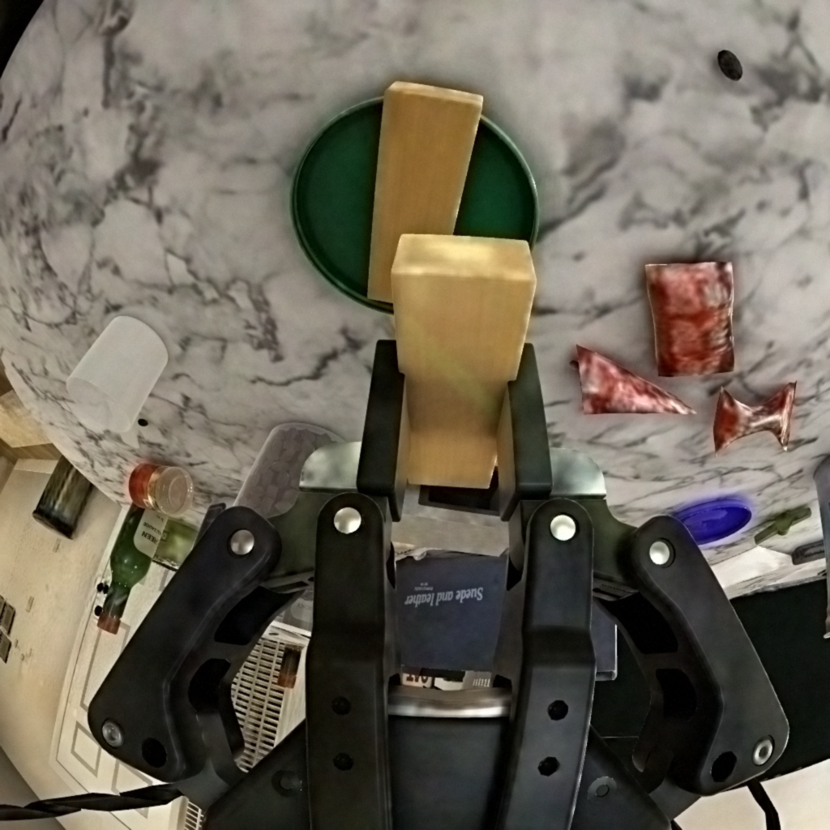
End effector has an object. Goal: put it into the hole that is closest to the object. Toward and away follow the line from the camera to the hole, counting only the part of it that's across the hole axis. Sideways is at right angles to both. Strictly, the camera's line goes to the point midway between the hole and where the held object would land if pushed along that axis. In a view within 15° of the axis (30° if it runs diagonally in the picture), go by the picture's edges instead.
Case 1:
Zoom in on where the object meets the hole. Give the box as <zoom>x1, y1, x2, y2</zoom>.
<zoom>190, 140, 610, 560</zoom>
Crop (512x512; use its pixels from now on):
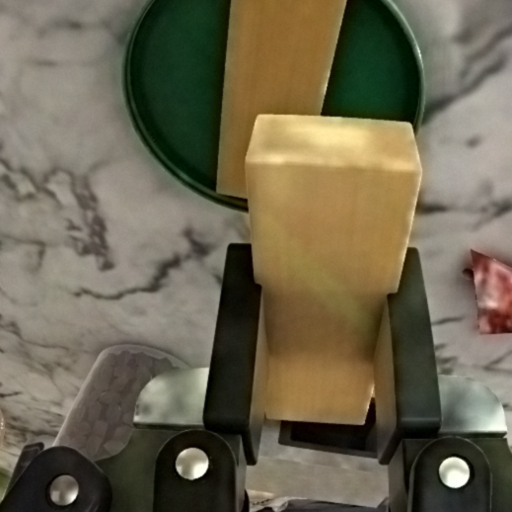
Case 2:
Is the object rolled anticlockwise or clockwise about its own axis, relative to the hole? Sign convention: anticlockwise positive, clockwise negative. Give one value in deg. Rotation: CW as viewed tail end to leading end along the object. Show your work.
Across its leading end, its midline runs from [268, 395] to [364, 401]
Matched to the hole, that would run from [269, 393] to [364, 402]
So it's rolled about 2° anticlockwise
=> 2
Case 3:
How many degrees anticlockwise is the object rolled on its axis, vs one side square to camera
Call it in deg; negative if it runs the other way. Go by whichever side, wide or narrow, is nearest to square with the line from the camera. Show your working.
Across its leading end, its midline runs from [268, 395] to [364, 401]
Square to the camera, that would run from [268, 394] to [364, 402]
So it's rolled about 1° anticlockwise
=> 1
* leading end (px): [316, 398]
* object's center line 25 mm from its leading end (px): [321, 341]
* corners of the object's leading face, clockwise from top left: [271, 372], [364, 377], [364, 426], [265, 419]
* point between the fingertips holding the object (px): [322, 277]
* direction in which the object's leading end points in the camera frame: [0.03, 0.61, 0.80]
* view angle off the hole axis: 29 deg
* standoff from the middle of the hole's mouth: 9.6 mm
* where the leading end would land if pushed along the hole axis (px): [311, 415]
